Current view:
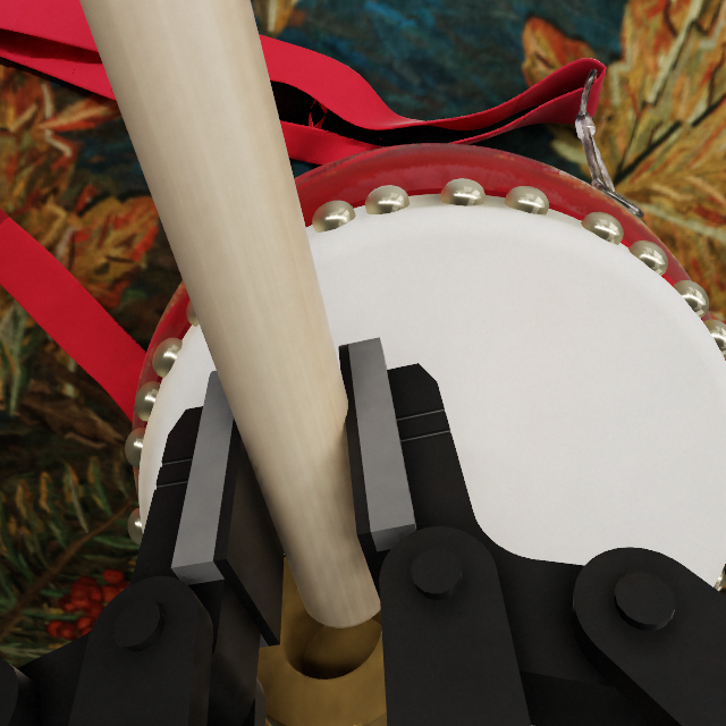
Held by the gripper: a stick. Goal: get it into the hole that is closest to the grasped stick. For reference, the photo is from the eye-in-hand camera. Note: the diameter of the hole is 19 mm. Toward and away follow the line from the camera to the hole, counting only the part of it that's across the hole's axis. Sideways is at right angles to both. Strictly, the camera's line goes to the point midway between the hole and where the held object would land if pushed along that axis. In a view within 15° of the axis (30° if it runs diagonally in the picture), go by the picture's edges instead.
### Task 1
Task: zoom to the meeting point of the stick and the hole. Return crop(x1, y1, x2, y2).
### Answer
crop(200, 326, 600, 726)
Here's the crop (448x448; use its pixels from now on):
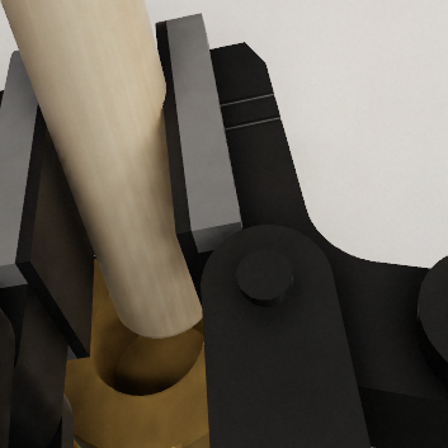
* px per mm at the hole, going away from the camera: 5.9
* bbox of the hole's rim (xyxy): [88, 277, 204, 395]
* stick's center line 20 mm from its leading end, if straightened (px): [135, 225]
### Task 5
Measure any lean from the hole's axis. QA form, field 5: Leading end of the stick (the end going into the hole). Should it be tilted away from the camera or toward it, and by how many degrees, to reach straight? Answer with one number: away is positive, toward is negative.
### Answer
12.2°
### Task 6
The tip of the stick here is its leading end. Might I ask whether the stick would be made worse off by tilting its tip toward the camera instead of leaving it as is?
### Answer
Yes
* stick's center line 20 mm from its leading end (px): [135, 199]
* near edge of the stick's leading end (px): [185, 336]
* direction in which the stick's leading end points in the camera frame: [0.20, 0.86, 0.47]
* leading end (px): [166, 299]
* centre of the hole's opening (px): [146, 333]
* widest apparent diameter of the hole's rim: 124 px
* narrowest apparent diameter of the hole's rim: 109 px
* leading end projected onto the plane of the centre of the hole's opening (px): [178, 328]
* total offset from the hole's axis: 5.2 mm
